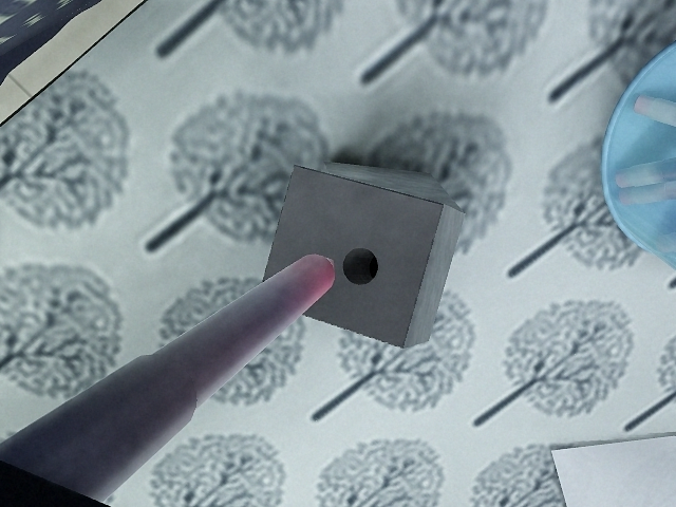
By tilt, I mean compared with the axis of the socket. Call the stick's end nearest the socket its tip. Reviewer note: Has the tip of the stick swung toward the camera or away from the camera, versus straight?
The tip has swung 9.0° away from the camera.
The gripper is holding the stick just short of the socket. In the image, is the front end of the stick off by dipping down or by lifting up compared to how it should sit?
up
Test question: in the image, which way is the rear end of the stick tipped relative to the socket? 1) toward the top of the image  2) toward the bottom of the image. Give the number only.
2
